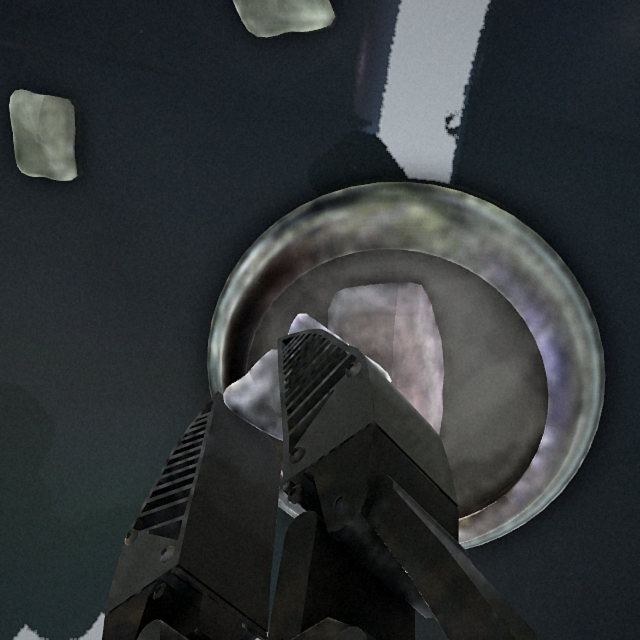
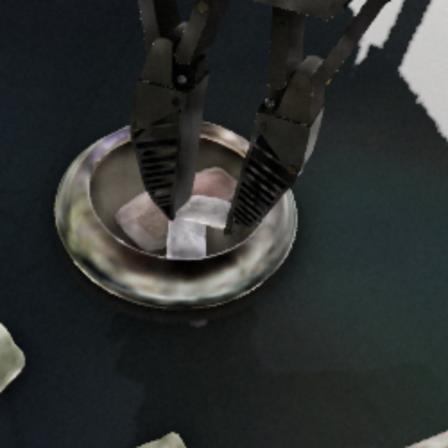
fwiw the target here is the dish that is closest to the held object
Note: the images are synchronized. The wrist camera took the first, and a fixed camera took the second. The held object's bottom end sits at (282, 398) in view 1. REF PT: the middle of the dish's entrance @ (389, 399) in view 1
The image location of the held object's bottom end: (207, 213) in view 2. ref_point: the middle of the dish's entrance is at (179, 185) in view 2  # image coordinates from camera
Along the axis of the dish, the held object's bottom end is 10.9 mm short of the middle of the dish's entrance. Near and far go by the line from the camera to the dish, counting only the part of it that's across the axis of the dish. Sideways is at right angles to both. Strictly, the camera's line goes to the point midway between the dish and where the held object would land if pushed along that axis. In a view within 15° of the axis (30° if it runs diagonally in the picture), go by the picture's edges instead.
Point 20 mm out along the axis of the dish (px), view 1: (381, 428)
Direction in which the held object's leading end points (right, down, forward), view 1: [-0.14, -0.55, 0.83]
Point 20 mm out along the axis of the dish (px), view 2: (184, 156)
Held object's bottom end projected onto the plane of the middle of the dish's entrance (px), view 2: (205, 229)
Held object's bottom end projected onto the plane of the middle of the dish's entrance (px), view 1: (291, 384)
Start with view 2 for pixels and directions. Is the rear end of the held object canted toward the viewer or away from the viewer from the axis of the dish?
Away
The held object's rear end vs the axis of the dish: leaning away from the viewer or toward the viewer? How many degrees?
26° away
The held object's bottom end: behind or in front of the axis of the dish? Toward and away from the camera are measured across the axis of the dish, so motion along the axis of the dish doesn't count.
In front
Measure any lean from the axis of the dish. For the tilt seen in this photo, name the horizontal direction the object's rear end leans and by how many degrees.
Right, 3°
